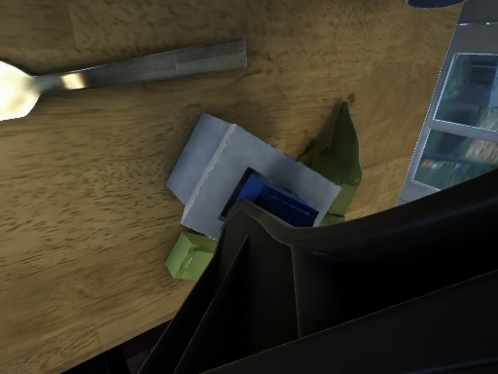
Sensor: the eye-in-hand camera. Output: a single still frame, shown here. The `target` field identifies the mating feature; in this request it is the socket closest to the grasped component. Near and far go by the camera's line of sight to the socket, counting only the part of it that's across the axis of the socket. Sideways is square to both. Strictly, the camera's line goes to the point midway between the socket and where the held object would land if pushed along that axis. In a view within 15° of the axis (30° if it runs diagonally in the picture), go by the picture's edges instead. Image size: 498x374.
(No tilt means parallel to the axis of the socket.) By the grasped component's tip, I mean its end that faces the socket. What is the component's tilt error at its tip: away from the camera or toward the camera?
The tip is off by 8.0° toward the camera.
